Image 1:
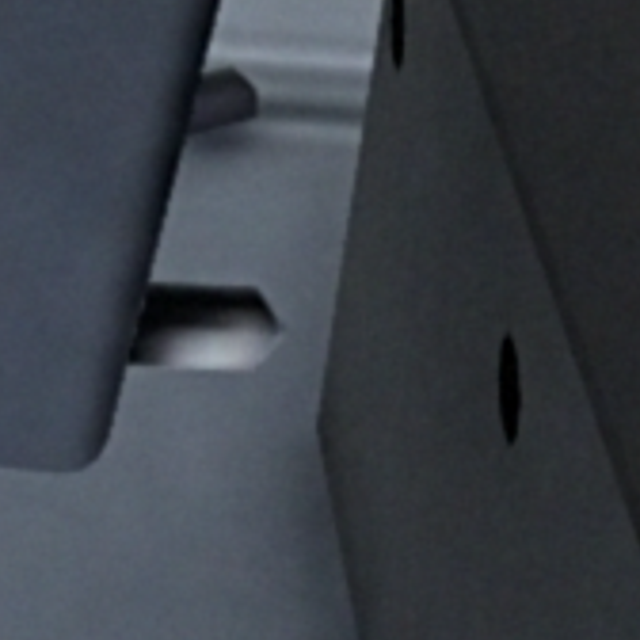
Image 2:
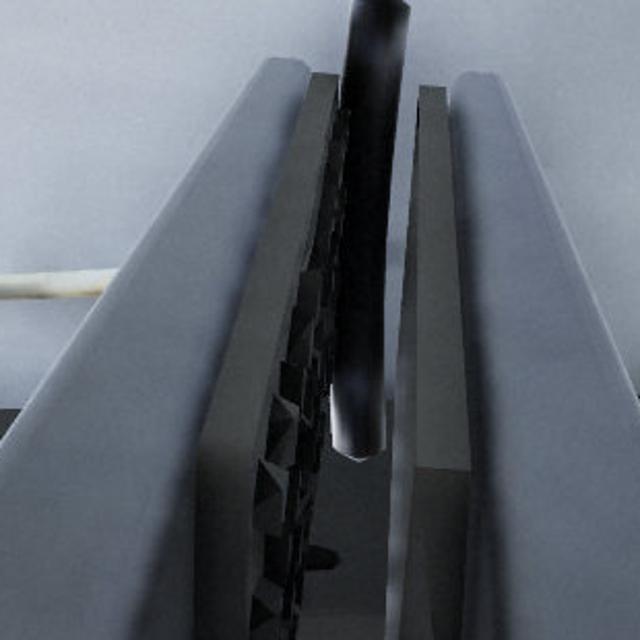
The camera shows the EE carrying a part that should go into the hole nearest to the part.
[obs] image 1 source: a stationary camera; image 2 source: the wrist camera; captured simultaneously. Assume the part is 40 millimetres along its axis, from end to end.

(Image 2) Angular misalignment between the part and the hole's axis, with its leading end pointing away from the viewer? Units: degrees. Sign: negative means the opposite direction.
1.9

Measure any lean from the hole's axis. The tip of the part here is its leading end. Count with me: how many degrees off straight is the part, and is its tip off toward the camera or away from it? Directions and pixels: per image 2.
1.9 degrees, away from the camera.

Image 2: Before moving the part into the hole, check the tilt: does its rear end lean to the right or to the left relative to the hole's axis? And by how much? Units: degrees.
right, 1.0°

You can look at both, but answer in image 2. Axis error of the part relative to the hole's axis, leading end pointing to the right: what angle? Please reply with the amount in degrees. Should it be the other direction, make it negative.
-1.0

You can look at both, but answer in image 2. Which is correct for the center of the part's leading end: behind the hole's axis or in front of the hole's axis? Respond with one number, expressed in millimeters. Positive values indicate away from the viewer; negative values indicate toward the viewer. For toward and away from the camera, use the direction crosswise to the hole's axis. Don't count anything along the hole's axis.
0.1

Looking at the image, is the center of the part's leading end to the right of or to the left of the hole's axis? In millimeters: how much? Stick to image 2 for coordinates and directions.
right, 4.1 mm

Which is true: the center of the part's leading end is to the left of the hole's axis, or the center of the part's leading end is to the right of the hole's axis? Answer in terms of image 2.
right

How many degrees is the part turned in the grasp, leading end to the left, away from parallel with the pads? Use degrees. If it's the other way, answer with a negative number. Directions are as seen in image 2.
-1.3
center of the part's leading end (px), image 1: [289, 331]
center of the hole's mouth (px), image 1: [509, 388]
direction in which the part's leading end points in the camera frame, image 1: [0.93, 0.13, 0.35]
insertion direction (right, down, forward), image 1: [0.93, 0.09, 0.35]
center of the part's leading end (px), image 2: [357, 462]
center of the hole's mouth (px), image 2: [306, 557]
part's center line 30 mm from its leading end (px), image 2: [373, 114]
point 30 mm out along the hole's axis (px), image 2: [310, 225]
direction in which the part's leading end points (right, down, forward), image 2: [-0.05, 0.94, 0.34]
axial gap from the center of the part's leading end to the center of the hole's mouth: 9.2 mm
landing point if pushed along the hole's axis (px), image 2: [355, 556]
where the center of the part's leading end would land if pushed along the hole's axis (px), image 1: [495, 340]

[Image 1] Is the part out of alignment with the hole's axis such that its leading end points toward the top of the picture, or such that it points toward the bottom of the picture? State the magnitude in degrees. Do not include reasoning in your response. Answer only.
down, 2.1°

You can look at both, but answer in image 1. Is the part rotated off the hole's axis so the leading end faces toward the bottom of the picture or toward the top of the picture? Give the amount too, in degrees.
down, 2.1°
